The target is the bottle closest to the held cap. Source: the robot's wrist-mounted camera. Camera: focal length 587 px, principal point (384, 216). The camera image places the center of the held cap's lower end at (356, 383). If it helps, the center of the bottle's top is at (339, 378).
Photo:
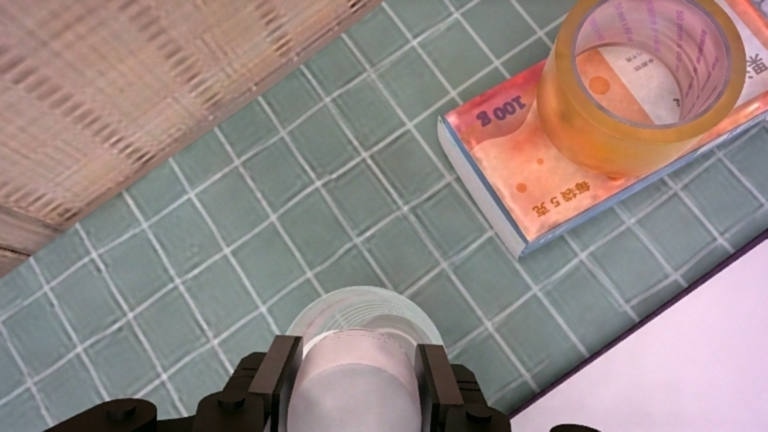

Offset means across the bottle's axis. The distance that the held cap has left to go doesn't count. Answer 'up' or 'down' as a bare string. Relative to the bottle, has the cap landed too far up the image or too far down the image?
down

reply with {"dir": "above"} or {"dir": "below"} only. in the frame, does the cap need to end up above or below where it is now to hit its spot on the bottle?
{"dir": "above"}

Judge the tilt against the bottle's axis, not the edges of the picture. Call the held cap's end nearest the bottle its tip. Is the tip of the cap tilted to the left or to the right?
The tip is tilted to the left.

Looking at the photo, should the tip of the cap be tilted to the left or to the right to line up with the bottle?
To the right.

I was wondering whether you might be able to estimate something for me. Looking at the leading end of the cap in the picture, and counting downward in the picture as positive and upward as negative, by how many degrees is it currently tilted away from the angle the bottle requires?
-23.9°

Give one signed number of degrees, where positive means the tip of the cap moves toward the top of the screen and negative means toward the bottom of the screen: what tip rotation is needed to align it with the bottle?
-23.9

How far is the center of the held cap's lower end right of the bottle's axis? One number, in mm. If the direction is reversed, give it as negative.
6

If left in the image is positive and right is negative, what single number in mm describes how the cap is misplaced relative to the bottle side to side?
-6 mm

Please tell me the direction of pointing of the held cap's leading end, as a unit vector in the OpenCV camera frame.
[-0.02, -0.18, 0.98]

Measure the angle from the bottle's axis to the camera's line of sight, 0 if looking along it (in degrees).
8.2 deg

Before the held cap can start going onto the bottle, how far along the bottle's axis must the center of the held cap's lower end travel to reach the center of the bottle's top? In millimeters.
Can't tell exactly from nearly end-on: probably 0 to 17 mm. A side view would settle it.

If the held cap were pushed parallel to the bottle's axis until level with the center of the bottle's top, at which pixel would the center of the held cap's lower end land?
(359, 382)
